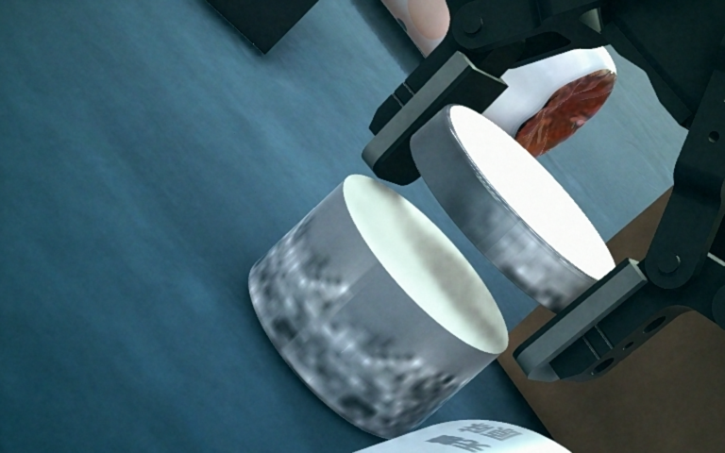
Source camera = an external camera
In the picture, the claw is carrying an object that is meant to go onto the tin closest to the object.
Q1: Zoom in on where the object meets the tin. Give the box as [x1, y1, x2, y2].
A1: [260, 20, 690, 450]
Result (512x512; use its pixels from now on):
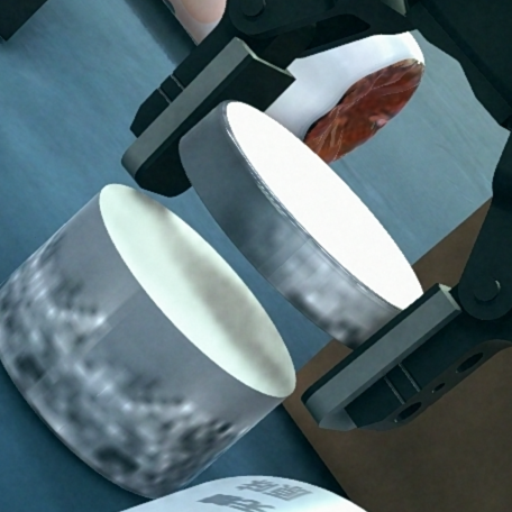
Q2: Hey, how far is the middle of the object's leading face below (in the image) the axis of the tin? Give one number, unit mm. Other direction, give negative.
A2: 5
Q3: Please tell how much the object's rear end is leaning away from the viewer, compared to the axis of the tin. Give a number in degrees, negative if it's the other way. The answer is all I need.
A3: 0
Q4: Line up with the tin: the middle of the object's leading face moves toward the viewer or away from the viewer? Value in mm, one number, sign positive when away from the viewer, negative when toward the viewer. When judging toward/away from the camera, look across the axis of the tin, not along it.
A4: -2
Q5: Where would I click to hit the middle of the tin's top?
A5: (199, 288)
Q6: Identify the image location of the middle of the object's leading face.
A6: (284, 244)
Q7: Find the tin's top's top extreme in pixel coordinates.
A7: (105, 184)
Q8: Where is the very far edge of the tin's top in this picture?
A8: (227, 263)
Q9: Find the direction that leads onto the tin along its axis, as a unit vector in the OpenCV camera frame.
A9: [-0.70, 0.65, 0.30]
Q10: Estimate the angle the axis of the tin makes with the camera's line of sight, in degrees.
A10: 73°
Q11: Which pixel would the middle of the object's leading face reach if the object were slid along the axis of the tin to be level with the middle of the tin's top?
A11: (217, 304)
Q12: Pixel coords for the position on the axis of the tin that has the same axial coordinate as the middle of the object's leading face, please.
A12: (265, 228)
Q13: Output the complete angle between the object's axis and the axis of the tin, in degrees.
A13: 1°
